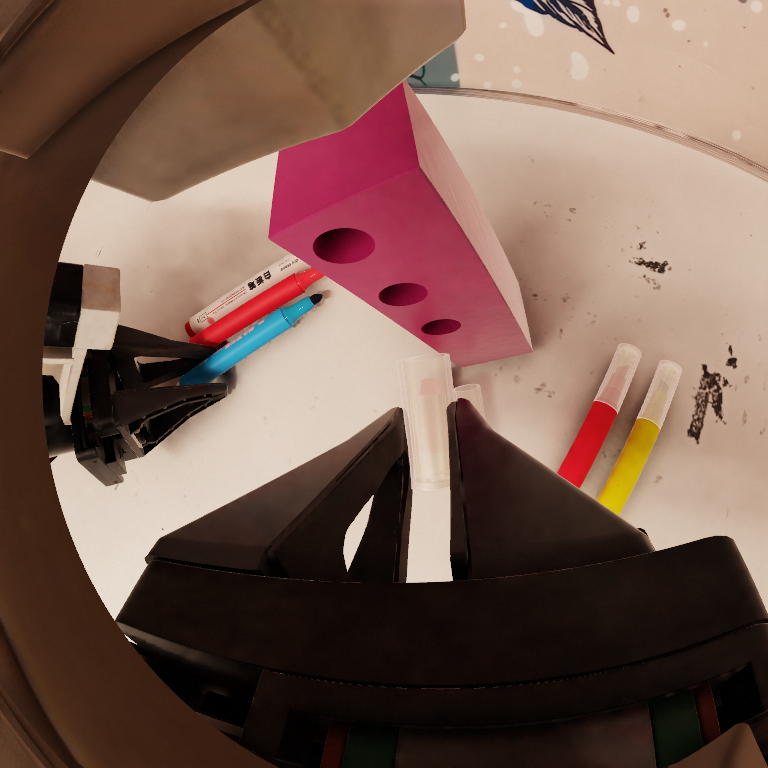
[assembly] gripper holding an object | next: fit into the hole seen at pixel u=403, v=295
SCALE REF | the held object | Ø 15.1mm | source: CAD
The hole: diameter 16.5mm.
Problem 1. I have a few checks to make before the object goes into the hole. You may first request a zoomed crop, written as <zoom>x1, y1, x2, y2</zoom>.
<zoom>200, 90, 610, 500</zoom>
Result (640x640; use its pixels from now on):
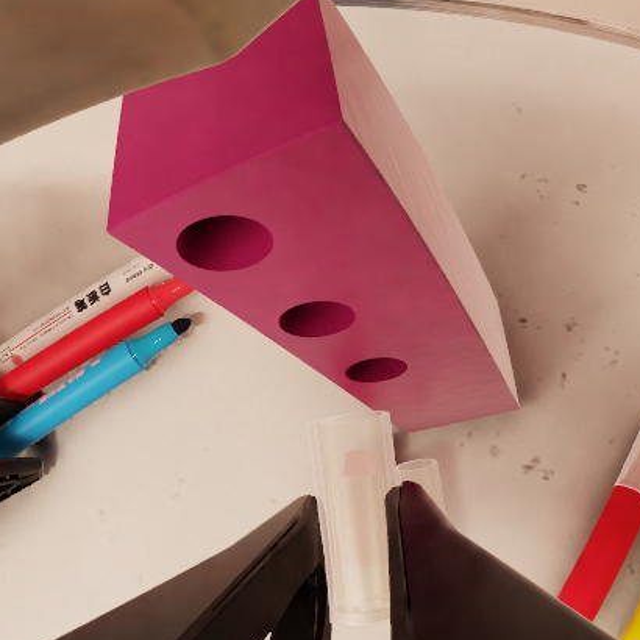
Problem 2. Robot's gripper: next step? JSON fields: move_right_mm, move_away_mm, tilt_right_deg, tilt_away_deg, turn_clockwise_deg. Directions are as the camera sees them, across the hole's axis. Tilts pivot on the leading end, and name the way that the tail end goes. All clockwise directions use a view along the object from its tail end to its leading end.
{"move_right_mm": -4.0, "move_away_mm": 11.5, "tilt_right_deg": -1, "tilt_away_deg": -12, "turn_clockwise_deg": 0}
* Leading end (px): (347, 417)
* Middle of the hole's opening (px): (317, 320)
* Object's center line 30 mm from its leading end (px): (366, 583)
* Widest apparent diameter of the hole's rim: 77 px
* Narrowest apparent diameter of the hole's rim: 35 px
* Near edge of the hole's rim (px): (314, 301)
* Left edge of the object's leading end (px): (306, 422)
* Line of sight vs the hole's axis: 62°
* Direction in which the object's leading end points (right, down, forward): [-0.11, -0.99, 0.05]
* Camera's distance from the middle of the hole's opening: 12.9 cm
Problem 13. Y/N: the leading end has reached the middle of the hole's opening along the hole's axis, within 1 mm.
No
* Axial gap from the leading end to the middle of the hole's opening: 26.3 mm
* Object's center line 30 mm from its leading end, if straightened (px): (363, 585)
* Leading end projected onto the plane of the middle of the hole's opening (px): (333, 291)
